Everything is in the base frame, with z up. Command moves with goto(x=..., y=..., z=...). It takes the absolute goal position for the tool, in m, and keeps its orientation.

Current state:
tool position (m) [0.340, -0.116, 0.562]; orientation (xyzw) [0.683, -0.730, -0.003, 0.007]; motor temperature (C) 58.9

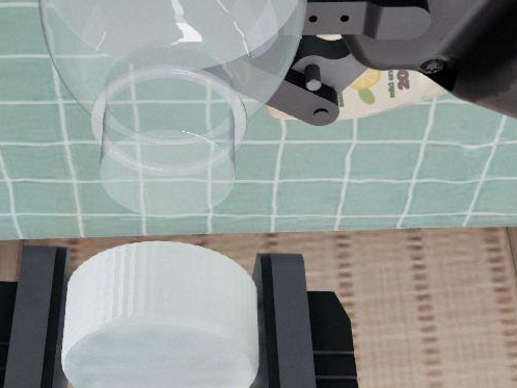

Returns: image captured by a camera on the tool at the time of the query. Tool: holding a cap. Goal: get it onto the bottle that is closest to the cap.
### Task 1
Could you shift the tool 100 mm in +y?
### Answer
goto(x=0.340, y=-0.016, z=0.562)

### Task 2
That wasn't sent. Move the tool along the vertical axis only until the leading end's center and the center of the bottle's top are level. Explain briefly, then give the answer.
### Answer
Now at [0.340, -0.116, 0.562]
Move by [0.000, 0.000, -0.035]
x: 0.340 + 0.000 = 0.340
y: -0.116 + 0.000 = -0.116
z: 0.562 - 0.035 = 0.527
Final answer: goto(x=0.340, y=-0.116, z=0.527)
